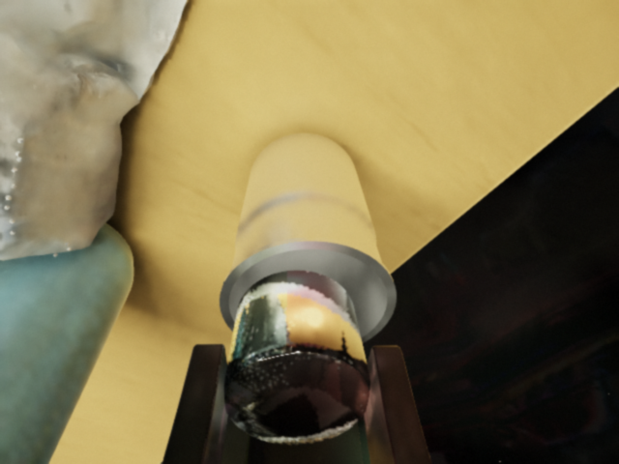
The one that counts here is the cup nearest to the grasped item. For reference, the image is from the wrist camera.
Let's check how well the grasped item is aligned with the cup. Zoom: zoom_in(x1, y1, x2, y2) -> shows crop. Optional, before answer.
zoom_in(130, 140, 450, 460)
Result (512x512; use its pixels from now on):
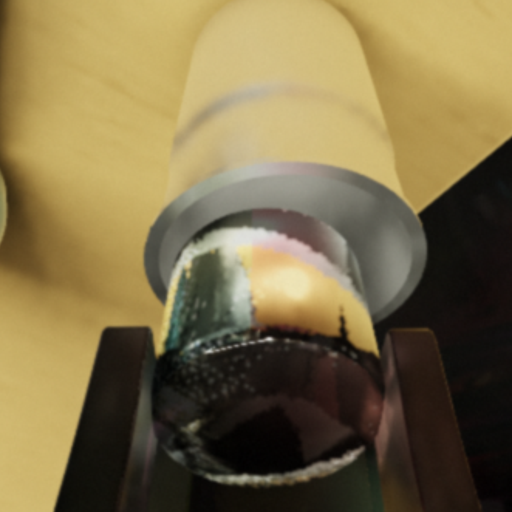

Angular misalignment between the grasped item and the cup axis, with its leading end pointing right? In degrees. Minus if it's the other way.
-1

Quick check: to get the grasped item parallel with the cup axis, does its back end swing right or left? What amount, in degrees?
Left, 1°

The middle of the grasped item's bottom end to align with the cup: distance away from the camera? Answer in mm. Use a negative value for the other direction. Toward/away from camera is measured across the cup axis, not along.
0.6

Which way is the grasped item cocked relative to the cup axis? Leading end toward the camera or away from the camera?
Away

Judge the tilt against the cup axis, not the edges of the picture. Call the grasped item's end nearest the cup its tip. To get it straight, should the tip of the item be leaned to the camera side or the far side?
Lean it 10° to the camera side.
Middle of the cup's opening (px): x=286, y=266
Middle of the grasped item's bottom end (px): x=266, y=282
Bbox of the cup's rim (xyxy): [158, 174, 410, 338]
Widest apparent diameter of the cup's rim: 252 px
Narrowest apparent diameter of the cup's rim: 164 px
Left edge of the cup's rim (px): x=160, y=270
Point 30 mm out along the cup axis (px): x=292, y=409
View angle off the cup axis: 50°
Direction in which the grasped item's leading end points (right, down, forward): [-0.05, -0.48, 0.88]
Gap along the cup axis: 4.3 mm
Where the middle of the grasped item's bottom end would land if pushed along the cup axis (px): x=266, y=265
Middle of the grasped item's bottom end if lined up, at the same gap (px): x=287, y=283
